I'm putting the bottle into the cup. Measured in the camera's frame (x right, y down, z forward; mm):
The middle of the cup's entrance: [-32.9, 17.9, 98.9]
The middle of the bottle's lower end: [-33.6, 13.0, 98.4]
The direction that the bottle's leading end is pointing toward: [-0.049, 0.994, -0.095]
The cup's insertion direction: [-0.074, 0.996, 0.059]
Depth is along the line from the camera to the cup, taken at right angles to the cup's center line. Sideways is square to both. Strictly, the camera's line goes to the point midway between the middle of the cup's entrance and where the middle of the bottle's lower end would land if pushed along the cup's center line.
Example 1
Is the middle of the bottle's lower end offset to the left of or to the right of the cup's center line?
Left
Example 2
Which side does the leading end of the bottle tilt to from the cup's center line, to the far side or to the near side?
Near side
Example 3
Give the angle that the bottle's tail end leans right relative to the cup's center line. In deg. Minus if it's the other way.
1
